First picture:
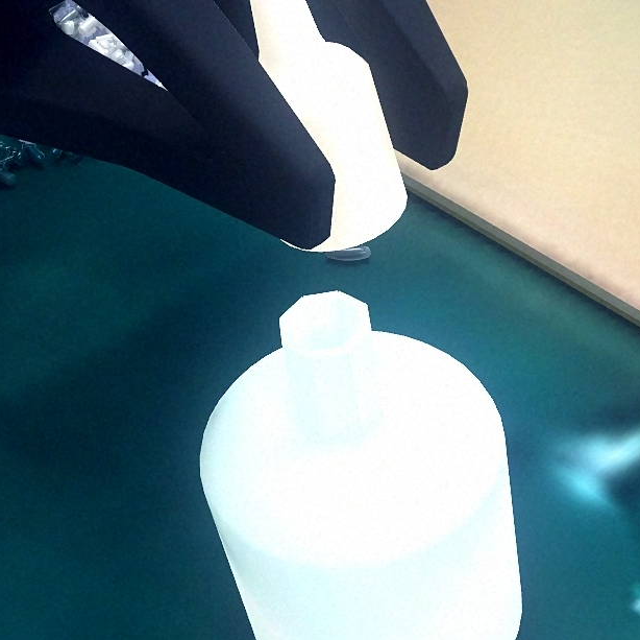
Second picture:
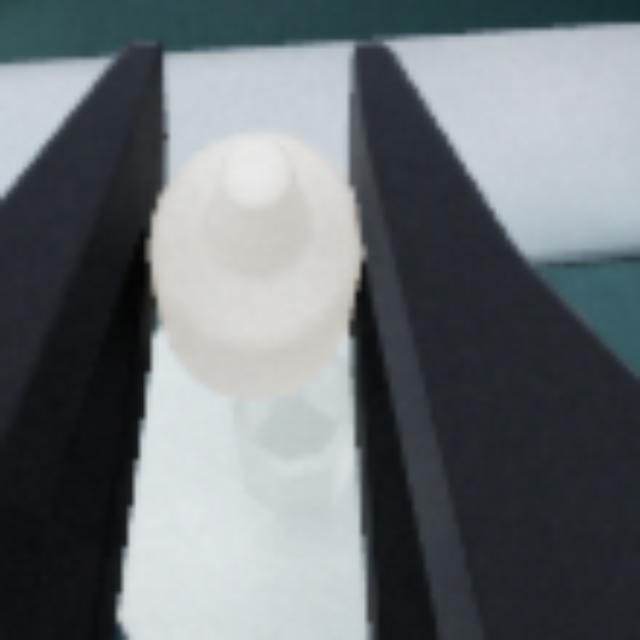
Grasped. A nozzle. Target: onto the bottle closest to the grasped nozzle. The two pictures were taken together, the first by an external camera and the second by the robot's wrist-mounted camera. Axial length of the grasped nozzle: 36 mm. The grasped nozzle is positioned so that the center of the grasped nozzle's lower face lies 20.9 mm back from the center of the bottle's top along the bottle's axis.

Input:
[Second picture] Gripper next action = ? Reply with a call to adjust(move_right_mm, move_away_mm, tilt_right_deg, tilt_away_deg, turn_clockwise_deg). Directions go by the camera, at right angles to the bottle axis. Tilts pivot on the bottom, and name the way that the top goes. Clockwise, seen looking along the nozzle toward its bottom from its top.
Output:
adjust(2.7, -3.6, 0, 7, 0)
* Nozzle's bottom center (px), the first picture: (339, 209)
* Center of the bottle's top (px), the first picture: (325, 323)
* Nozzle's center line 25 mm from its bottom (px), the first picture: (294, 35)
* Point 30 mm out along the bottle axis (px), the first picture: (294, 152)
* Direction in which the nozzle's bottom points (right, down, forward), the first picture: [0.30, 0.74, 0.60]
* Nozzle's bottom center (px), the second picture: (256, 290)
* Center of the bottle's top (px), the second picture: (293, 403)
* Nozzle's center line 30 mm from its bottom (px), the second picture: (246, 189)
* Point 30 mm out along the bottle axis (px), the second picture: (288, 291)
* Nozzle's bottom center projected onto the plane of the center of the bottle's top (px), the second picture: (264, 367)
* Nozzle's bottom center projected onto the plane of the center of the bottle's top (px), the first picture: (357, 324)

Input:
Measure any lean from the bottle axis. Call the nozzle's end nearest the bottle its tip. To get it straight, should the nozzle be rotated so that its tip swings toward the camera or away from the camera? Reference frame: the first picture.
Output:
Away from the camera

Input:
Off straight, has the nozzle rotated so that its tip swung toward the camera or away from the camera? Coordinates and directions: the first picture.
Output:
Toward the camera
